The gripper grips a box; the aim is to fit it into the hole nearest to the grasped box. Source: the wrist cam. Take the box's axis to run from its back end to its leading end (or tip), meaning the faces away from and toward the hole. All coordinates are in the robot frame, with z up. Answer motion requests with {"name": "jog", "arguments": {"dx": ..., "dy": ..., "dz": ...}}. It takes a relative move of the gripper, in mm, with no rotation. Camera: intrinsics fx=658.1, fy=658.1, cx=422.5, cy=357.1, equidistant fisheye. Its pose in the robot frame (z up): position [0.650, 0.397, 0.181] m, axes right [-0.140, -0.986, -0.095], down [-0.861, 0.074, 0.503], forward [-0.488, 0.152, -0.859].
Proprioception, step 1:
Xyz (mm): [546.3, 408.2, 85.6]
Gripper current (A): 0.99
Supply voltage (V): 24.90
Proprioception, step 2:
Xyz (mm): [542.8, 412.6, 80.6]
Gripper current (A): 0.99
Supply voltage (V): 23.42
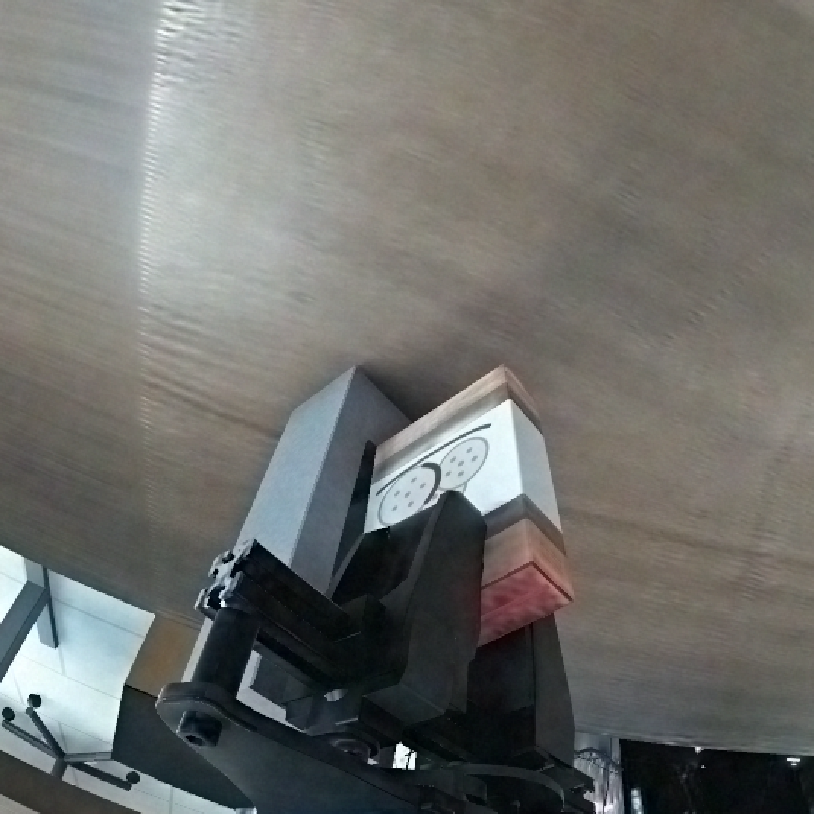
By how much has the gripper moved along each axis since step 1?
[-3.5, 4.4, -5.0]
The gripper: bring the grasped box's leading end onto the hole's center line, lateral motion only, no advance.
{"name": "jog", "arguments": {"dx": 2.0, "dy": 1.2, "dz": -1.1}}
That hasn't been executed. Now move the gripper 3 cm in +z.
{"name": "jog", "arguments": {"dx": 0.0, "dy": 0.0, "dz": 30.0}}
